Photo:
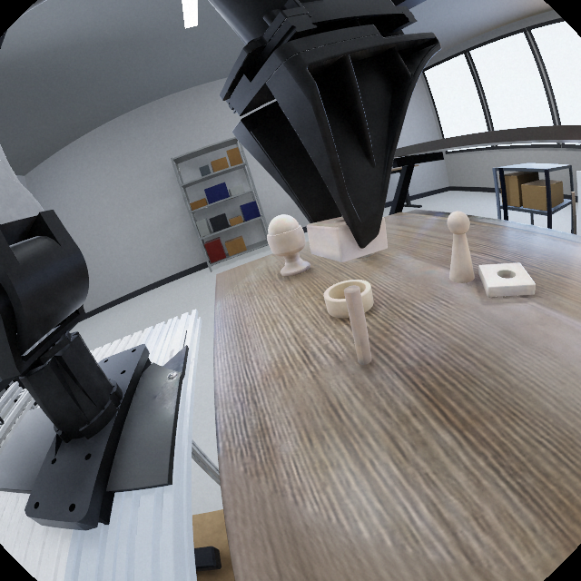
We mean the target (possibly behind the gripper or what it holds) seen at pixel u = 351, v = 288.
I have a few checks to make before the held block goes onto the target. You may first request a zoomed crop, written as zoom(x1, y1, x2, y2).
zoom(310, 200, 430, 320)
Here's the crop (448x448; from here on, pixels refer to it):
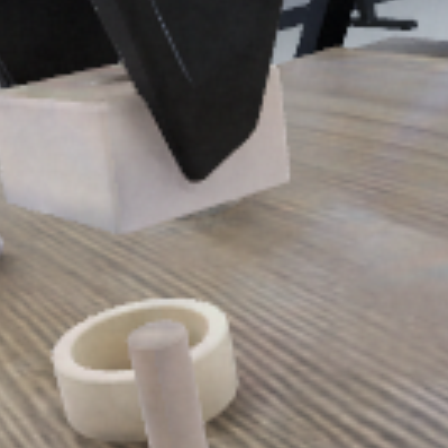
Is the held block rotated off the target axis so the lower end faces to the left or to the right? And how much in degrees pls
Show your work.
Lower end at x=142, y=191
10 mm back along its center line: x=133, y=118
If it were straight, that would be at x=126, y=120
The difference has a component of 6.9 px to the right
At about 7.45 px/mm, that's 6.9 / 7.45 = 0.9 mm
Its upper end leans asin(0.9 / 10) = 5° that way, so its lower end points to the left
=> Left, 5 degrees
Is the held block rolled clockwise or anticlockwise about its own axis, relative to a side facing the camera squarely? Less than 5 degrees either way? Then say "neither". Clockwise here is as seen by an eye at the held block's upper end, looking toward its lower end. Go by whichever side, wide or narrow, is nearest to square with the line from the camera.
Anticlockwise
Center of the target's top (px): x=156, y=332
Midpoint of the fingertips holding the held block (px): x=142, y=140
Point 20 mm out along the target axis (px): x=126, y=200
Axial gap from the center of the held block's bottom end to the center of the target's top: 20.5 mm
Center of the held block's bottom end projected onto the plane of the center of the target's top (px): x=172, y=327
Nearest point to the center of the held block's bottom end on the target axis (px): x=126, y=196
